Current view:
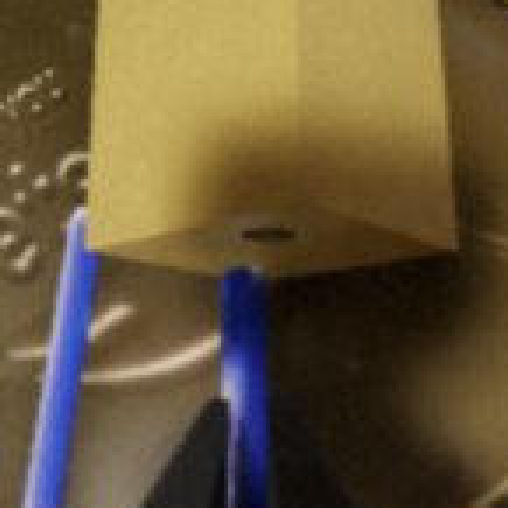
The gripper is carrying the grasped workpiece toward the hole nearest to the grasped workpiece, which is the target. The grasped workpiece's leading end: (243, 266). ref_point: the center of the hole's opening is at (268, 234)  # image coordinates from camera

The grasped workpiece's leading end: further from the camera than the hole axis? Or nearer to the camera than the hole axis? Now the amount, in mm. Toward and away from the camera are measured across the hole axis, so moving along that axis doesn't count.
Hard to tell from this view: somewhere between 0 mm and 10 mm further. I'd look again from closer, or from another side.
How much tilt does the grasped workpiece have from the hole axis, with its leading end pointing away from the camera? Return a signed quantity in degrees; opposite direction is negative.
-9
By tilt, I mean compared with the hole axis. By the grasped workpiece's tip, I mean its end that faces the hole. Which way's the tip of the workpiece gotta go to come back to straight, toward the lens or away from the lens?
Away
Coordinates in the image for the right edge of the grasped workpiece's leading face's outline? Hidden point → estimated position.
(264, 266)
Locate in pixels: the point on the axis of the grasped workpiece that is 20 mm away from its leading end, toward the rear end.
(244, 403)
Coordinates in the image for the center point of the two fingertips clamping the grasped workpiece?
(248, 428)
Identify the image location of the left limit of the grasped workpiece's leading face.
(221, 266)
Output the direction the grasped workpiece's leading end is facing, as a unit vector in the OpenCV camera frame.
[0.00, -0.99, 0.14]
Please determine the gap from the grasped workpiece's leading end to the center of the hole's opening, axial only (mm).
4
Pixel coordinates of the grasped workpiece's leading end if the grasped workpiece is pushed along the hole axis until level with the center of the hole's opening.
(243, 240)
